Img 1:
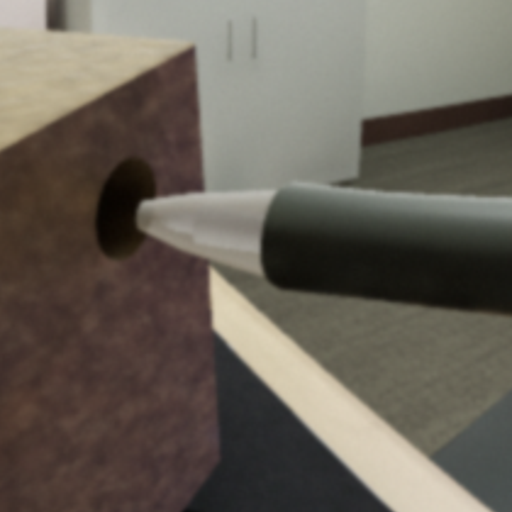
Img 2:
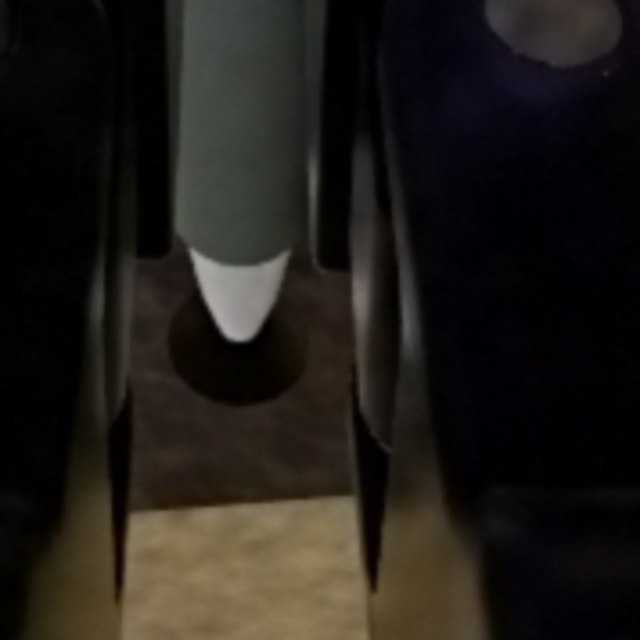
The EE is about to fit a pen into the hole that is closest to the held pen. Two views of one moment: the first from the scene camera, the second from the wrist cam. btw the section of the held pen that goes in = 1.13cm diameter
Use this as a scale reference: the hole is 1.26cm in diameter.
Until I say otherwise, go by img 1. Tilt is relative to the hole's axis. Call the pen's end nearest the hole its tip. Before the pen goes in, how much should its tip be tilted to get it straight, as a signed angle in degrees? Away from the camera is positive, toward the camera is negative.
-2°
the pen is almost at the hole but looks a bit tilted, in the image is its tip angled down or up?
its tip is angled down.
